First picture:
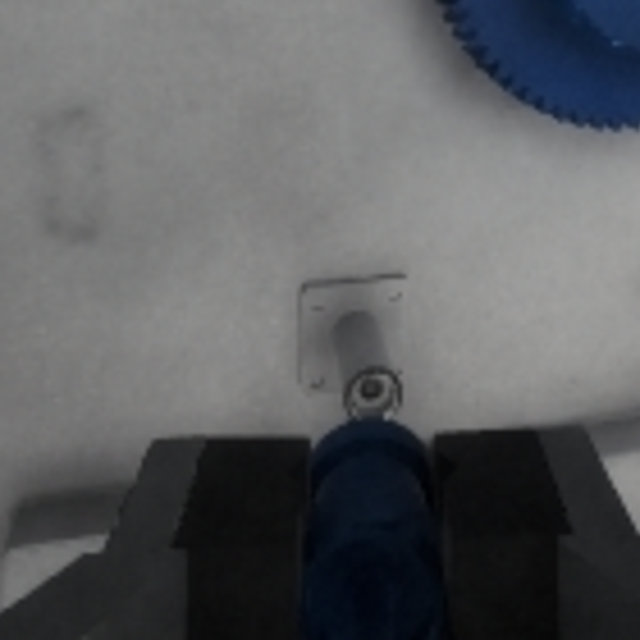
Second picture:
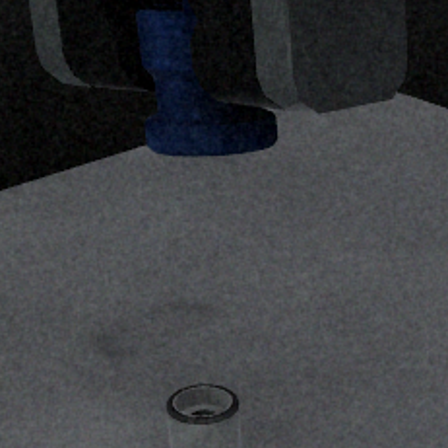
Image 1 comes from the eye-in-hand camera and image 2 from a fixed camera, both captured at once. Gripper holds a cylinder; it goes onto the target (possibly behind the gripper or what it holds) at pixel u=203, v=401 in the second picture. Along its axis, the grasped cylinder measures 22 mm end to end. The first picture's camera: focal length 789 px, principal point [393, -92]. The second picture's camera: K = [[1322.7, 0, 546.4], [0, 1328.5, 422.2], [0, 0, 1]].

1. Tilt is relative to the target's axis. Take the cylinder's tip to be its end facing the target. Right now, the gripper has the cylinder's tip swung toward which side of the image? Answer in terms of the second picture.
Right
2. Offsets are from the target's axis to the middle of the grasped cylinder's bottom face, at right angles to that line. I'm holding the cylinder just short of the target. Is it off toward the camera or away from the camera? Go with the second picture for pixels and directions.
It's off away from the camera.
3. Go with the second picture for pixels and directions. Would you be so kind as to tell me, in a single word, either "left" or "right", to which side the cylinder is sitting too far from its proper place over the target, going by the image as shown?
right
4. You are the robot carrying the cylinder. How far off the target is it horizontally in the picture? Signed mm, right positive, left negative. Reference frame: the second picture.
+3 mm
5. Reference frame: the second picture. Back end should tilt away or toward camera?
toward
